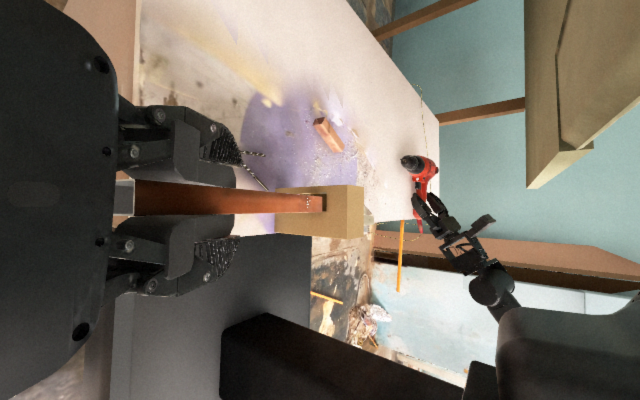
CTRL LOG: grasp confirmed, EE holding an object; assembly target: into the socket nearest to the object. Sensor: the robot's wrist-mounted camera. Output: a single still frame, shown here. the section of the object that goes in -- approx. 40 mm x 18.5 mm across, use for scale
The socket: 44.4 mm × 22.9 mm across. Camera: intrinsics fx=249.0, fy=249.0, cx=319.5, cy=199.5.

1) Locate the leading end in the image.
[307, 204]
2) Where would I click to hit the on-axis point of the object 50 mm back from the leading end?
[282, 203]
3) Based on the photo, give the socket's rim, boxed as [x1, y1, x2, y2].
[298, 192, 326, 211]
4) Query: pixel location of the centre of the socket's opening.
[311, 202]
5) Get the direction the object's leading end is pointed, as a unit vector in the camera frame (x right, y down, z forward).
[0.48, 0.03, 0.88]
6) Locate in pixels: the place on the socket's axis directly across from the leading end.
[309, 201]
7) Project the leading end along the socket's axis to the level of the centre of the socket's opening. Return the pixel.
[310, 204]
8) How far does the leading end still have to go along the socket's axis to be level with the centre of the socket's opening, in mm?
5.5 mm
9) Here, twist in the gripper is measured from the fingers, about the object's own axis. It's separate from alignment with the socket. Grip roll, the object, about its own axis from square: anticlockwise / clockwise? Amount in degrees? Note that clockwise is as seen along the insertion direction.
Anticlockwise, 2°
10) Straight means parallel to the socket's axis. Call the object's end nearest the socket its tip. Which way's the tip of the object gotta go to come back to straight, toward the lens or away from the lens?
Toward
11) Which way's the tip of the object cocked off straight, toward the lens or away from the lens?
Away
